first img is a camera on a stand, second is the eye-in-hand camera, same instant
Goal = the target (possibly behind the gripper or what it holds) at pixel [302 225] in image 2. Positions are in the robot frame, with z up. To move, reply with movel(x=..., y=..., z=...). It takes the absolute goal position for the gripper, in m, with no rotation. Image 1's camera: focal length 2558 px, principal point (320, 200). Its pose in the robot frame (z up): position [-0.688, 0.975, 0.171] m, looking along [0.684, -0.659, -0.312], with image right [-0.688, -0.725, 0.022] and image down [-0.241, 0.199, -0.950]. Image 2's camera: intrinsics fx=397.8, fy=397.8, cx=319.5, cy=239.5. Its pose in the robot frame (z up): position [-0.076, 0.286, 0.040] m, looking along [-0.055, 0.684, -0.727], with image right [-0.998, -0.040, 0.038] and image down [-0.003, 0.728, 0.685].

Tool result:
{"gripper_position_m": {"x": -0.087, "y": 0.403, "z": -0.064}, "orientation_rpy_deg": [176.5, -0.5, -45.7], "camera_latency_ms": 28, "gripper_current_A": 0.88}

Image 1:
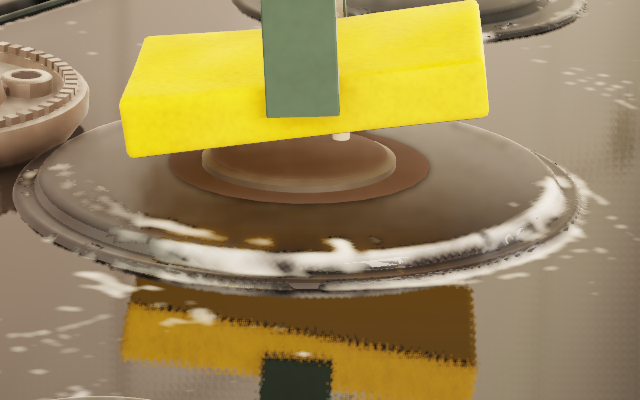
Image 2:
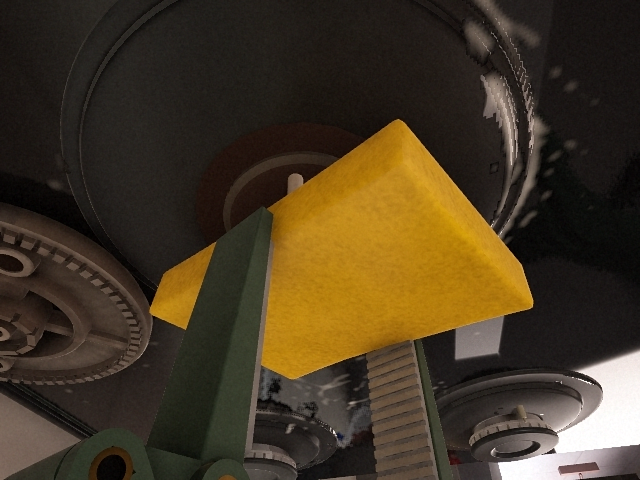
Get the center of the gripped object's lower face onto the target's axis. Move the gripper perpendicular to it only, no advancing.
movel(x=-0.076, y=0.399, z=-0.064)
